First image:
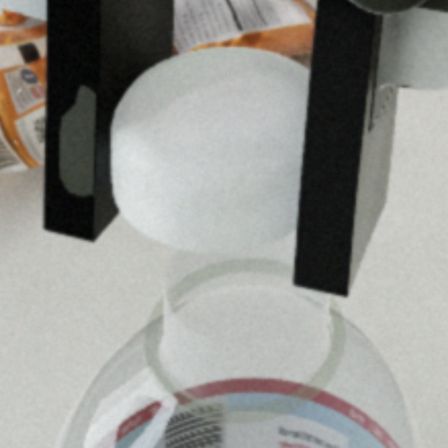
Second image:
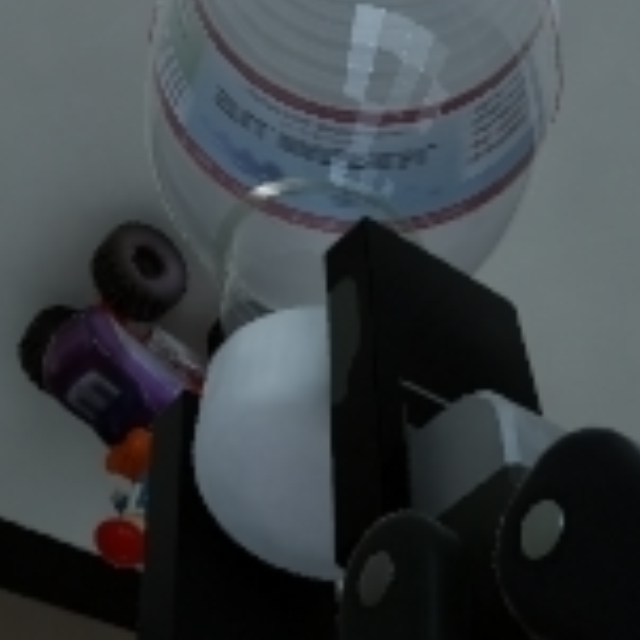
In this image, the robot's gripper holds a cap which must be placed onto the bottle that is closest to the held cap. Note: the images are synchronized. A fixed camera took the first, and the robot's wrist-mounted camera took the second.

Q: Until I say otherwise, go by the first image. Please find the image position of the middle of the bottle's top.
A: (249, 276)

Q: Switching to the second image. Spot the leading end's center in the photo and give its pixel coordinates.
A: (332, 407)

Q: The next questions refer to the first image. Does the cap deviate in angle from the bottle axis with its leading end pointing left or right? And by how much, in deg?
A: 1° right

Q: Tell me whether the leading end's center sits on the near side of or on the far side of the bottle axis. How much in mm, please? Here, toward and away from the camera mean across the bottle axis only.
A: 3 mm to the far side

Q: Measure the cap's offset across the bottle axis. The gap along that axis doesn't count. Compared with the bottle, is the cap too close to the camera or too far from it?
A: Too far

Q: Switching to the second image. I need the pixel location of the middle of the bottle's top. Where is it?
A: (312, 326)

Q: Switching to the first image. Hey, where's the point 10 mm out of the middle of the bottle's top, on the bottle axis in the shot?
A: (251, 219)

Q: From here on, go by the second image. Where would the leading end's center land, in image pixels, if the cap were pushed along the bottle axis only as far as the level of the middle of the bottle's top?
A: (342, 312)

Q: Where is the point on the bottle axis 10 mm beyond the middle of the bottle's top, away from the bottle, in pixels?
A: (304, 386)

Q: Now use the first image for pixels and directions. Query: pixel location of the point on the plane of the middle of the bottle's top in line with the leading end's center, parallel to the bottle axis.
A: (223, 262)

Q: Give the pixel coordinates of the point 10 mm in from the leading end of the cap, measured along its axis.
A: (225, 112)

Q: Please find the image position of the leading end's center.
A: (225, 174)

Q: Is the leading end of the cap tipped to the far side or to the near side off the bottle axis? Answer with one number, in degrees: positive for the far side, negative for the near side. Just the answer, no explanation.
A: 1

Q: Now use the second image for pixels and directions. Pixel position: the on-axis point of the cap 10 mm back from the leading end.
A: (323, 477)
